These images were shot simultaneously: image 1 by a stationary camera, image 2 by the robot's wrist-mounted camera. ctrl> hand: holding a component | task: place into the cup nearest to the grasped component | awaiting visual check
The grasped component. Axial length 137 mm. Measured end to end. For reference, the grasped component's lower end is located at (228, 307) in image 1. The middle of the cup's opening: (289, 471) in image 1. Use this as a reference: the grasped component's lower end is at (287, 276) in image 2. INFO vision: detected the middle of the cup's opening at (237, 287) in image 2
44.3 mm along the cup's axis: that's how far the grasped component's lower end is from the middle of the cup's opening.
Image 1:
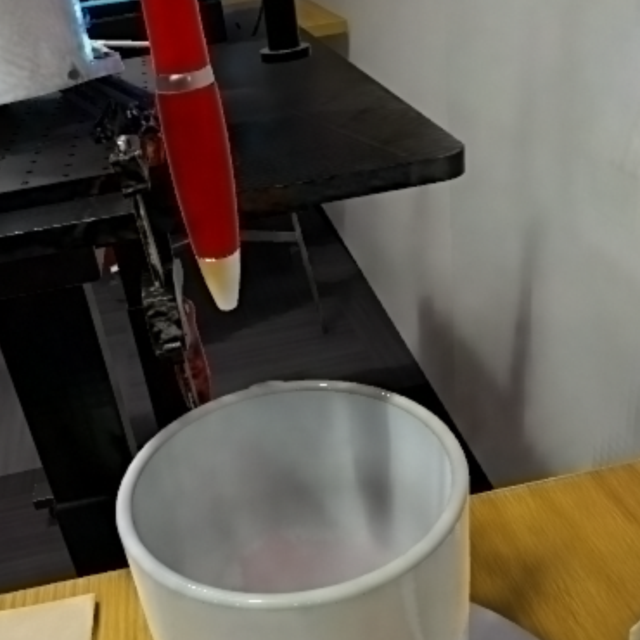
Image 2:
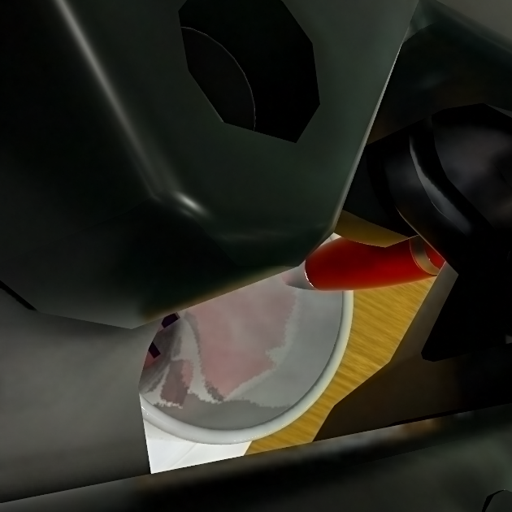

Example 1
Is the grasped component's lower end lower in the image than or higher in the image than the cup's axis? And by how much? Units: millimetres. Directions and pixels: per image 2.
lower, 0.5 mm
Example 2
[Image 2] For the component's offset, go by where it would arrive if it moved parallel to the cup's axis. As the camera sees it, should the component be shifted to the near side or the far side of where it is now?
the far side
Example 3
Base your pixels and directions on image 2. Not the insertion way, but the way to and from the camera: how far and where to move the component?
12.0 mm farther from the camera
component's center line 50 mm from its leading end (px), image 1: (186, 92)
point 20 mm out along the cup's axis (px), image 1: (279, 406)
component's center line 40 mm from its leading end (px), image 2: (394, 253)
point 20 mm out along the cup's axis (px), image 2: (273, 278)
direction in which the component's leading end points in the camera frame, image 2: [-0.68, 0.19, 0.71]
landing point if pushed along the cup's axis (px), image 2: (201, 297)
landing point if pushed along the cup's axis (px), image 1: (255, 457)
